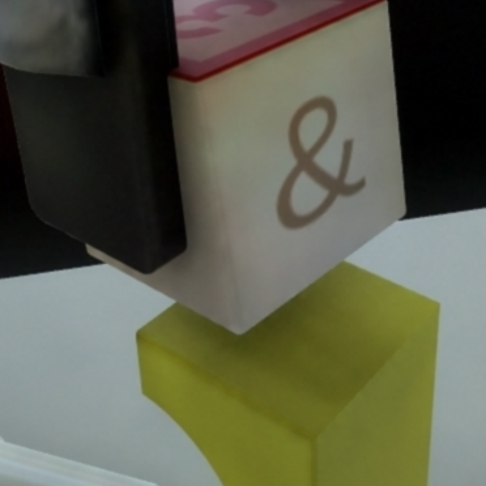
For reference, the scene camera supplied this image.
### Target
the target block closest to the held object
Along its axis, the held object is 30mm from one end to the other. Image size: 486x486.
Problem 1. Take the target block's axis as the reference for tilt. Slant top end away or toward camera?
toward

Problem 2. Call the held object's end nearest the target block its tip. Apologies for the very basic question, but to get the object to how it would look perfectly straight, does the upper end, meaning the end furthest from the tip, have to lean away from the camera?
No

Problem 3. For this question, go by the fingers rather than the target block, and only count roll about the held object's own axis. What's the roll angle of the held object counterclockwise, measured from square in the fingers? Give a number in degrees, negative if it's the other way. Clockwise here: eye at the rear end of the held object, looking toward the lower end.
-5

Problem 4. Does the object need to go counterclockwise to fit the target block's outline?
Yes

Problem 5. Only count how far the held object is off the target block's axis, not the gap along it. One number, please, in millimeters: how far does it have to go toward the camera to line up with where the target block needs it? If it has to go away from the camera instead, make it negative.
+5.5 mm

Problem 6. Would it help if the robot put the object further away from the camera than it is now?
No

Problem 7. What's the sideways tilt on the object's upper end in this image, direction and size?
Left, 6°

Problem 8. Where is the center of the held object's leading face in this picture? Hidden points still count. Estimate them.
(248, 235)

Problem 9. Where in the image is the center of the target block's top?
(292, 317)

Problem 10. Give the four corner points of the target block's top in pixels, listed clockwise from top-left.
(131, 333), (276, 227), (443, 301), (313, 443)

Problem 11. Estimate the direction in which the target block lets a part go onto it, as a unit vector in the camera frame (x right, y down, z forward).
[-0.01, 0.92, 0.39]

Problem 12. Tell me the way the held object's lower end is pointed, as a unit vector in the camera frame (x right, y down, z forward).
[0.11, 0.94, 0.33]

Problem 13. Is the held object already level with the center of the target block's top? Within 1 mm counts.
no

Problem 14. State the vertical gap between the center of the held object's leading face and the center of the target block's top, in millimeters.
9.2 mm

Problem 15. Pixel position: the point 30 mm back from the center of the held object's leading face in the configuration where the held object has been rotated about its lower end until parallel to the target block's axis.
(239, 21)
